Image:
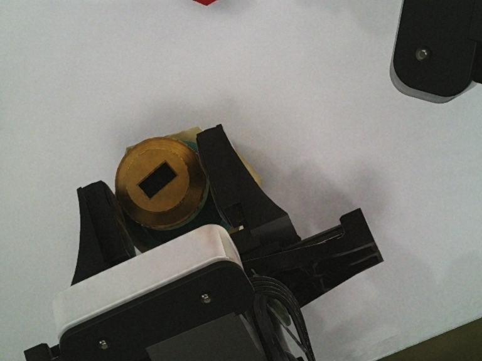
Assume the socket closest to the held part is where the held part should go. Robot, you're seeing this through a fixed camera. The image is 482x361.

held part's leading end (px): x=163, y=184
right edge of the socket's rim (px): x=226, y=198
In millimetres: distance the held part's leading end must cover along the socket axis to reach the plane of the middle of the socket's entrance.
Can't tell exactly from nearly end-on: about 0 to 32 mm. A look from the side would settle it.
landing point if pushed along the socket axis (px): x=164, y=185
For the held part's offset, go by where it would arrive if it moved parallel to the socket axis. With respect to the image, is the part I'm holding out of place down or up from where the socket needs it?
up
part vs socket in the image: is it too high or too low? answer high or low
high
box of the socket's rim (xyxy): [132, 152, 226, 246]
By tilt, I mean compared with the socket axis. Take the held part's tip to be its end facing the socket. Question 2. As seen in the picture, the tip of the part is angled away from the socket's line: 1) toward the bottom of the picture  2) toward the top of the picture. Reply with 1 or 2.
1
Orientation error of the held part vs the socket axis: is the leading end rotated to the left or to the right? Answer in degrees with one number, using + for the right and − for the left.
+2
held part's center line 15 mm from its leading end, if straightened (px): x=159, y=182
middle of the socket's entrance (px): x=179, y=199
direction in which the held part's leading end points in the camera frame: [0.13, 0.13, 0.98]
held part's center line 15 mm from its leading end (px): x=158, y=180
